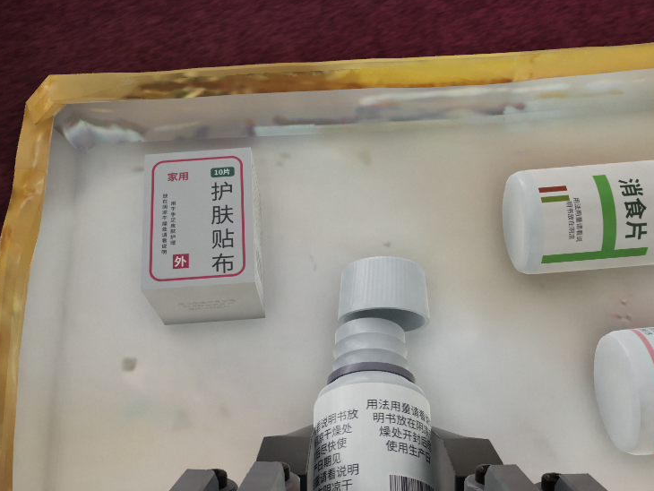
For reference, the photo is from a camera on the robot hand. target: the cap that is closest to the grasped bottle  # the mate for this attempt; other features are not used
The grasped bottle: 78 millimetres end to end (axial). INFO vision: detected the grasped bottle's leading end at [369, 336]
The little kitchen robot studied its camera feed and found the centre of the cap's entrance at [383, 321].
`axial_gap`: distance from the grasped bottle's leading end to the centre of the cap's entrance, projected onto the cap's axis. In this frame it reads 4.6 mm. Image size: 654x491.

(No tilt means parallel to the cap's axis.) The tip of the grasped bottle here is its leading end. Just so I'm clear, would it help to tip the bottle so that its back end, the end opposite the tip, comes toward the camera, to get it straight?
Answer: No
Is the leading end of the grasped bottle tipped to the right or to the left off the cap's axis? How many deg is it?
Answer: left, 1°
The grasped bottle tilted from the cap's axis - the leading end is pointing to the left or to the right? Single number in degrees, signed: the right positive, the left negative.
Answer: -1
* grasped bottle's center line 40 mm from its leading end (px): [372, 462]
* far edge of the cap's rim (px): [383, 333]
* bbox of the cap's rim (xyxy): [342, 308, 425, 333]
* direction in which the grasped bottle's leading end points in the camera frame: [0.02, -0.79, 0.62]
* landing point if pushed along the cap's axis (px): [369, 321]
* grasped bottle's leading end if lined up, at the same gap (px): [384, 336]
